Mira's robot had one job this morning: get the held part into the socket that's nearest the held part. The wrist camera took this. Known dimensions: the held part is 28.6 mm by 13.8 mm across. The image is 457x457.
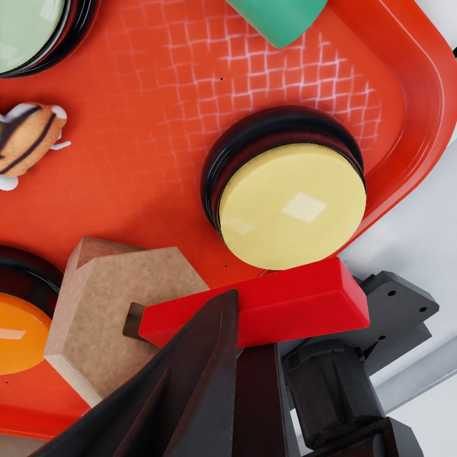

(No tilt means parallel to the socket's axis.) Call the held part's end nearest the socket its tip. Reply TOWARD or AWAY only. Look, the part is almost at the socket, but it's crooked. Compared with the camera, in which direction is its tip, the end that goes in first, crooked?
TOWARD
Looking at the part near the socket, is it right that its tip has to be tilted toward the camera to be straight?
No
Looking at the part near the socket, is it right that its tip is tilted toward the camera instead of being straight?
Yes
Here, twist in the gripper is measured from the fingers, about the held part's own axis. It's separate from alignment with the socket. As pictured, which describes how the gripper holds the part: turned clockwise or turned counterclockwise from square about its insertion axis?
It's held turned counterclockwise from square.
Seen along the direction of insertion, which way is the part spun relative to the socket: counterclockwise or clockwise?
It's spun clockwise.
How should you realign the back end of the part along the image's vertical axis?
Tilt it down
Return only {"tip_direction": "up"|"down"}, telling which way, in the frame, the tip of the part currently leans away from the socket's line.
{"tip_direction": "down"}
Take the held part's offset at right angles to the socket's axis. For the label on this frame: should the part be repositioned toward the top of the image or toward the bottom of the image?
Top
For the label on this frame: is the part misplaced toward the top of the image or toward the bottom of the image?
Bottom
